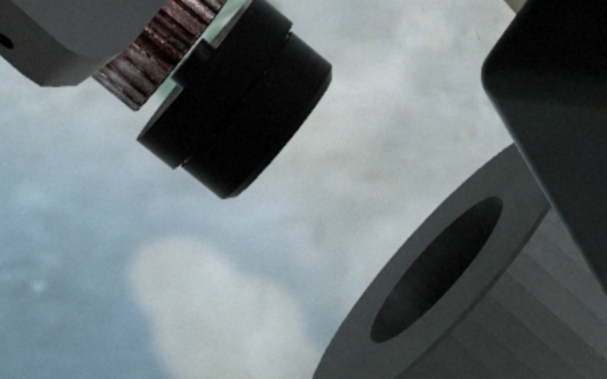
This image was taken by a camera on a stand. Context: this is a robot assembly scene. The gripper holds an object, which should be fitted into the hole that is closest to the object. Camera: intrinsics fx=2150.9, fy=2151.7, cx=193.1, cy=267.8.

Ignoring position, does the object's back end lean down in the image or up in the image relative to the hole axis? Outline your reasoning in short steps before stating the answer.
Leading end at (282, 137)
20 mm back along its center line: (180, 53)
If it were straight, that would be at (183, 50)
The difference has a component of 4.5 px down in the image
At about 6.65 px/mm, that's 4.5 / 6.65 = 0.7 mm
Its back end leans asin(0.7 / 20) = 2° that way, so its leading end points up in the image
So: Down
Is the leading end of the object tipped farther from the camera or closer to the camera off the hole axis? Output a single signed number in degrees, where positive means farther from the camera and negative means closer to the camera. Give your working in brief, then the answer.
If it were straight, the object would be seen about 82° from end-on
It's seen about 85° from end-on
Its back end leans 85 - 82 = 3° farther from the camera, so its leading end points closer to the camera
So: -3
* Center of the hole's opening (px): (435, 269)
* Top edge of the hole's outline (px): (500, 196)
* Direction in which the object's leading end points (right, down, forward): [0.77, 0.62, 0.10]
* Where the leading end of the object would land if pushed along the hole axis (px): (434, 270)
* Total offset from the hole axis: 0.5 mm
